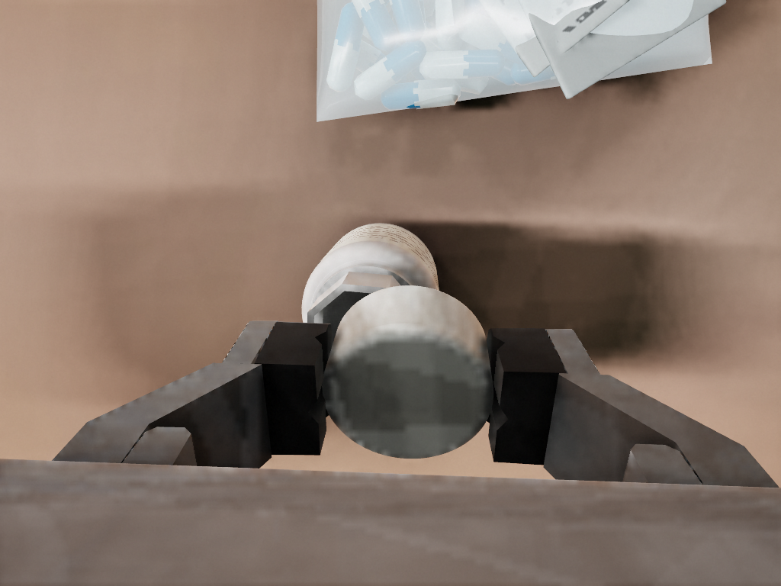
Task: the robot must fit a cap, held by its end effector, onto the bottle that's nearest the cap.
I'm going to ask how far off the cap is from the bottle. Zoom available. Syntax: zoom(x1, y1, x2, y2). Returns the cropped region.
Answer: zoom(200, 120, 570, 490)
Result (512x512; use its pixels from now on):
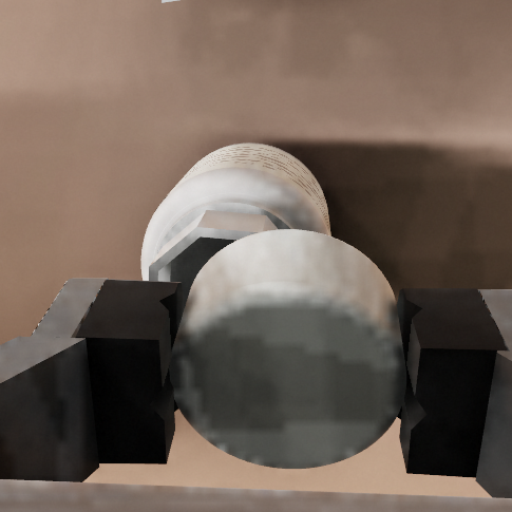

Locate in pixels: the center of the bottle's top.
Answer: [224, 304]

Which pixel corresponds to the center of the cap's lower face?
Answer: [291, 320]

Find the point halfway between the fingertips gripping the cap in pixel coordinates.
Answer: [289, 324]

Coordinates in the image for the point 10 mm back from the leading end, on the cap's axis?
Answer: [287, 366]

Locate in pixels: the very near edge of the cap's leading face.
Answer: [311, 229]

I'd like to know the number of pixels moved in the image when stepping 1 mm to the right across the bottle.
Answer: 6.8

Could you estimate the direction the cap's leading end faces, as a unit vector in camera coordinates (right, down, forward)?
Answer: [0.08, -0.50, 0.86]

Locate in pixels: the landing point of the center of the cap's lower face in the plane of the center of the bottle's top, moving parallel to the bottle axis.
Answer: [291, 309]

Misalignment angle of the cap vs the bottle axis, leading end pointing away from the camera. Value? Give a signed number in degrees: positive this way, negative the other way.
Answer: -14.2

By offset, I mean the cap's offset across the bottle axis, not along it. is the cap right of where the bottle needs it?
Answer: yes

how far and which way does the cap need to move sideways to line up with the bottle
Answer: 9.8 mm left

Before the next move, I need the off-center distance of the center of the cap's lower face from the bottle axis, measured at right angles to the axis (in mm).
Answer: 9.9
